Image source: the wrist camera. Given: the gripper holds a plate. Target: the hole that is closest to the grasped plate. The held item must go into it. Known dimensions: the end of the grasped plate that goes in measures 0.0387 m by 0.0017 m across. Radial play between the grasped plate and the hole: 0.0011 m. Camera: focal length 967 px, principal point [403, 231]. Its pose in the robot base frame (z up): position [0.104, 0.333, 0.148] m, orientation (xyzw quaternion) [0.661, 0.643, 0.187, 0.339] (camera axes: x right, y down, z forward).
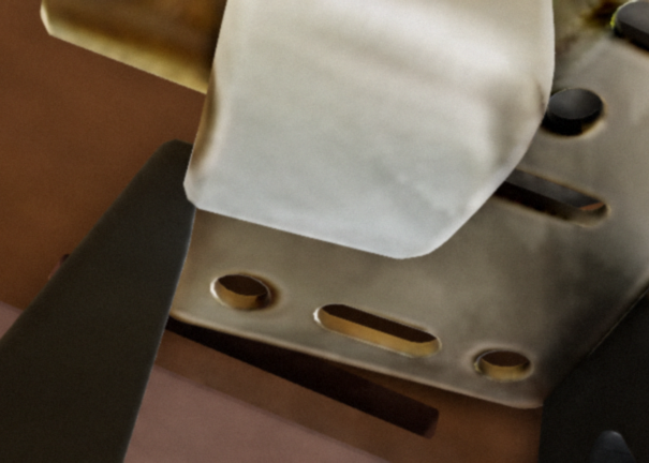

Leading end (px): [348, 361]
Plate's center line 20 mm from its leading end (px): [420, 241]

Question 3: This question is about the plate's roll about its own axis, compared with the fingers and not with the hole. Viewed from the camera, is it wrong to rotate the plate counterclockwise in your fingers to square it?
No

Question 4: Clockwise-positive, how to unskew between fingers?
-3°
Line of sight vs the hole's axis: 35 degrees
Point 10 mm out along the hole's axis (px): [275, 288]

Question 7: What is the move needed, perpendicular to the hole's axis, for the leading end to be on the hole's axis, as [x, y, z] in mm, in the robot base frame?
[-4.2, -8.3, -0.2]
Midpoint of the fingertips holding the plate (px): [396, 250]

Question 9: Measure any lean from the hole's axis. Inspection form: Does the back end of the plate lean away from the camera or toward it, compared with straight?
The back end leans 2° toward the camera.
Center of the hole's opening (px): [249, 347]

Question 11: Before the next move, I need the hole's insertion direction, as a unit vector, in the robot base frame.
[0.89, -0.45, 0.00]

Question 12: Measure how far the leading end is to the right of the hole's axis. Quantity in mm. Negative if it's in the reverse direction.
9

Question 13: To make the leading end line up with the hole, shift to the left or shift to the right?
Left

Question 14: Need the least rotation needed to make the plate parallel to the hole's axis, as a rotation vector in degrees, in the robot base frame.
[-1, -2, 0]

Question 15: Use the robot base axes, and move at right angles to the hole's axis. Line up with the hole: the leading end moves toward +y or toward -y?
-y
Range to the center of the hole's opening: 9.8 cm
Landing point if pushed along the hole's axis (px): [336, 382]

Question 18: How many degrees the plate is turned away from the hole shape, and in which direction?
9° counterclockwise

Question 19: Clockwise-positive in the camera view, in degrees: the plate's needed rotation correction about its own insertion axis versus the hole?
9°

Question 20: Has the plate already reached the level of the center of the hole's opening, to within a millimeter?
No
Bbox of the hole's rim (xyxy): [45, 252, 440, 441]
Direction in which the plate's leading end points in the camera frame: [-0.34, 0.59, 0.73]
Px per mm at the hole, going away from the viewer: 8.4
